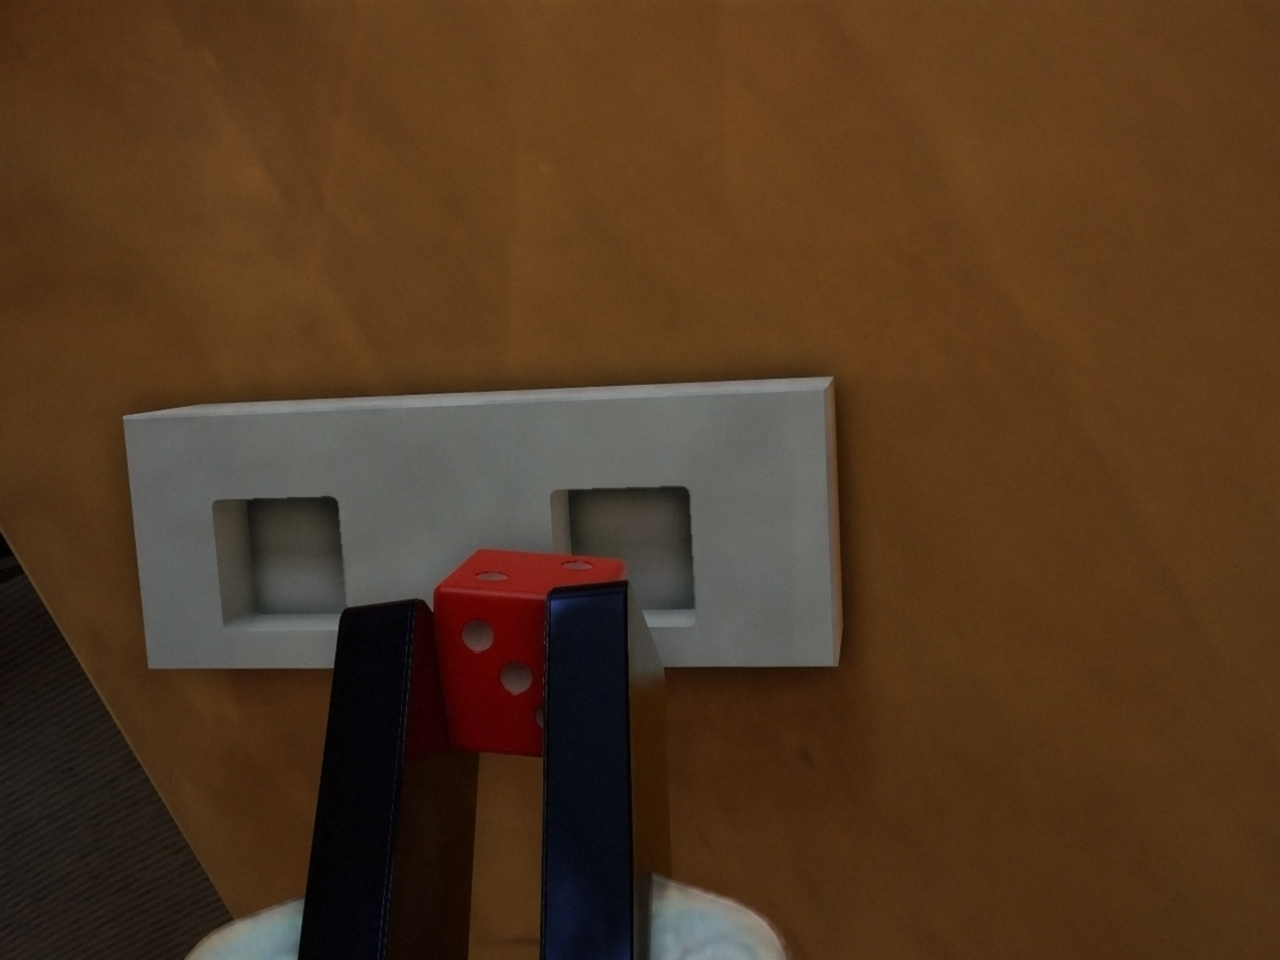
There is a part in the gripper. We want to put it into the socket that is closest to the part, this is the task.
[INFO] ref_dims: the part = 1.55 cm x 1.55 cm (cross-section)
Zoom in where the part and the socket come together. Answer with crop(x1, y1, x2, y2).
crop(370, 400, 780, 810)
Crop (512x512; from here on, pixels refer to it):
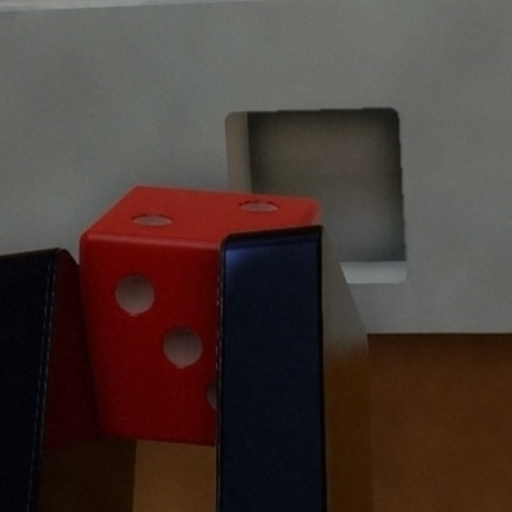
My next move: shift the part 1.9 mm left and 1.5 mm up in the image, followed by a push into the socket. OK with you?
No. That move goes the wrong way. Tilt the part's rear end 3° left and 3° up in the image, pivoting on its leading end. Turn it 6° counterclockwise, as seen from its rear end. Move the part 1.9 mm right and 1.5 mm up in the image. Then slide it straight in.
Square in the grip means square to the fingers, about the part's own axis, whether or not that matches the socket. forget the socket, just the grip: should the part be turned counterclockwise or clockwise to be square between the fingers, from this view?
counterclockwise
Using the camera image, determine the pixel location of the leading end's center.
(223,283)
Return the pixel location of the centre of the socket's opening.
(315,197)
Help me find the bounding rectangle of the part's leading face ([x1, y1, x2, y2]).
[127, 182, 322, 383]
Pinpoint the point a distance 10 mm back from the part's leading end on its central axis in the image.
(196,321)
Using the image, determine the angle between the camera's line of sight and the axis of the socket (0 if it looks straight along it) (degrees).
16
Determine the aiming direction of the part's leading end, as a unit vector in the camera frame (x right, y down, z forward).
[0.13, -0.18, 0.98]
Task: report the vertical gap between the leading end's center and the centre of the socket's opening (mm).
29.1
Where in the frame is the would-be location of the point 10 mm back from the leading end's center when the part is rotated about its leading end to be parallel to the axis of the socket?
(190,315)
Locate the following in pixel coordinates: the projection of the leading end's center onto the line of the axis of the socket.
(245,265)
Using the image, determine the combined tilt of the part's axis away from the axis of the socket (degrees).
4
